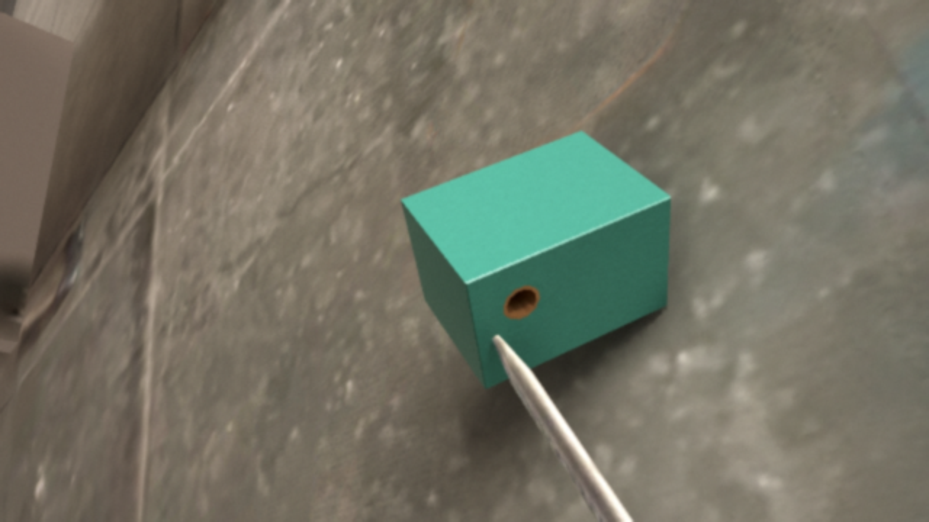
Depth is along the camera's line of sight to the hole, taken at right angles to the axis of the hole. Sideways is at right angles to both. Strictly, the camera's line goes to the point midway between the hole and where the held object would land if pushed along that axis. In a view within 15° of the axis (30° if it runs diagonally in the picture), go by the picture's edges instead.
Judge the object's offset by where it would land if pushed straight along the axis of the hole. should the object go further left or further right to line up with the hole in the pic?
further right
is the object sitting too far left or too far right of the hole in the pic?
too far left
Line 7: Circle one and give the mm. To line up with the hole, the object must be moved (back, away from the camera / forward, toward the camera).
Forward, toward the camera, 3.3 mm
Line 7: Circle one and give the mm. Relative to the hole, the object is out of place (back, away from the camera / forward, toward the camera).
Back, away from the camera, 3.3 mm
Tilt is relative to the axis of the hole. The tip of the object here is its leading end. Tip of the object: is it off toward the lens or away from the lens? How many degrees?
Away from the lens, 3.3°
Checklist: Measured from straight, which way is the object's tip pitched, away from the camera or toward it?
The tip is pitched 3.3° away from the camera.
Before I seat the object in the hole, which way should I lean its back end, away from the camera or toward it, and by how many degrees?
Away from the camera, by 3.3 degrees.
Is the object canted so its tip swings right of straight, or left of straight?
Right
